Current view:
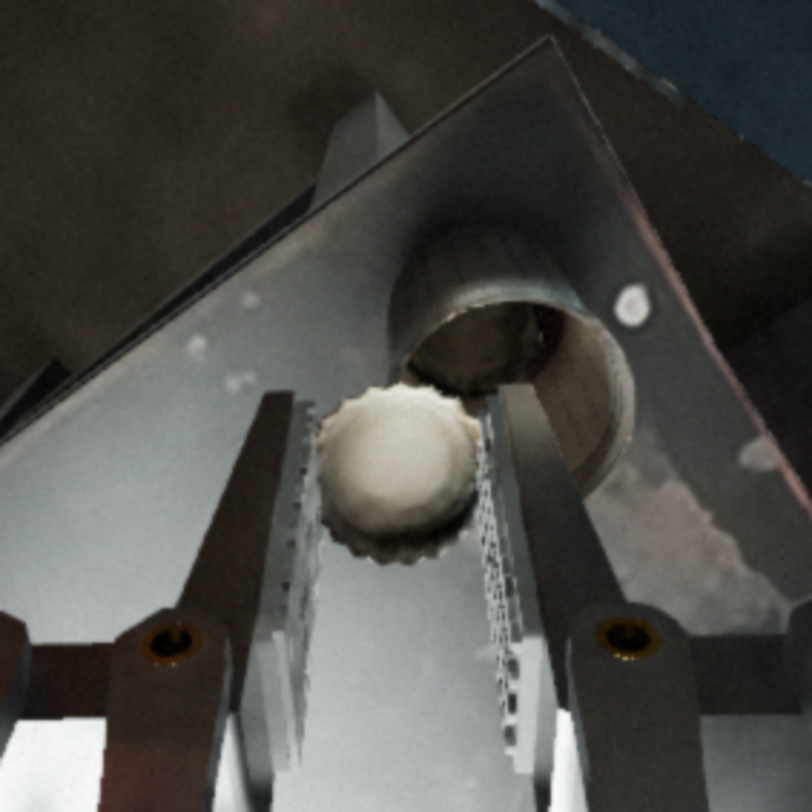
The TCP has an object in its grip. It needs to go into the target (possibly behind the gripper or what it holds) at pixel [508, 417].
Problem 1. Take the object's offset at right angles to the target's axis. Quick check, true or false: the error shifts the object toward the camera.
False

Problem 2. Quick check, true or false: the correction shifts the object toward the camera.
True

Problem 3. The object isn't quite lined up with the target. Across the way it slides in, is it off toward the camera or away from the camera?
away

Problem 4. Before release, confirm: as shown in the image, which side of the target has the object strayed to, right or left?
Left

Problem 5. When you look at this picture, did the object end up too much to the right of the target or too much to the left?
left

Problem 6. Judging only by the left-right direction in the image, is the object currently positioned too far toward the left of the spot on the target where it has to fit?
Yes

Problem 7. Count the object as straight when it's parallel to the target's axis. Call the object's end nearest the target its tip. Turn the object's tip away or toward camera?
toward

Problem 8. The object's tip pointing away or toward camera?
away

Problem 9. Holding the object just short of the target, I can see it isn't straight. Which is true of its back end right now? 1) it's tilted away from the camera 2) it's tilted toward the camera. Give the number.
2
